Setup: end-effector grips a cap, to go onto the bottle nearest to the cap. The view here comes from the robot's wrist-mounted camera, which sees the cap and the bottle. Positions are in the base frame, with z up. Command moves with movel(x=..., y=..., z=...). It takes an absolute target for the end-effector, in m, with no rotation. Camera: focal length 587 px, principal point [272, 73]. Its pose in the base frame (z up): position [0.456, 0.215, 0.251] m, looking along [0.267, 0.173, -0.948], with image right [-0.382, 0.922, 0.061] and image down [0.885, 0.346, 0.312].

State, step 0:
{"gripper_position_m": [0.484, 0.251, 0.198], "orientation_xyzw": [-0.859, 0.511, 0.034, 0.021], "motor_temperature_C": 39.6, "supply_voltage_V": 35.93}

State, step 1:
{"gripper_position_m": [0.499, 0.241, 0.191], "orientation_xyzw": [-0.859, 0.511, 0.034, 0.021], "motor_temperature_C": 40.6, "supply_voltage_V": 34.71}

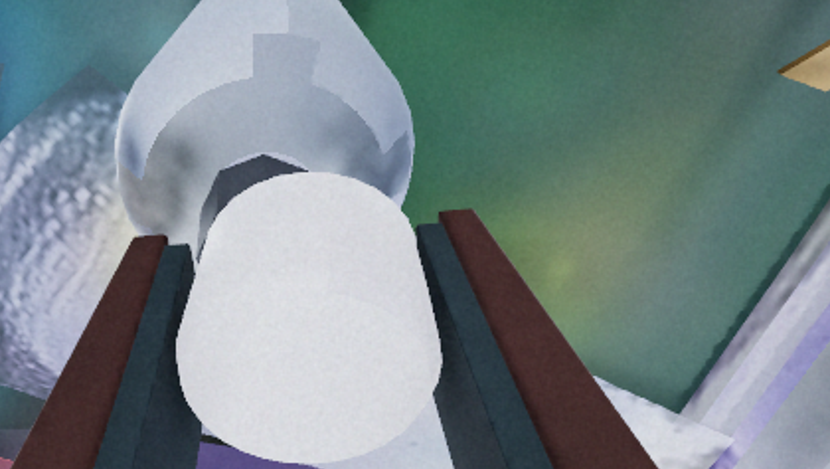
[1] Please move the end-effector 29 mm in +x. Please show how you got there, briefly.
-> Now at [0.499, 0.241, 0.191]
Move by [0.029, 0.000, 0.000]
x: 0.499 + 0.029 = 0.528
y: 0.241 + 0.000 = 0.241
z: 0.191 + 0.000 = 0.191
Answer: movel(x=0.528, y=0.241, z=0.191)

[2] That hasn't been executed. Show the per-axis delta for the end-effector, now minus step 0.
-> [0.015, -0.010, -0.007]

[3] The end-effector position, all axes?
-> [0.499, 0.241, 0.191]

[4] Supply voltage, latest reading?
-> 34.71 V
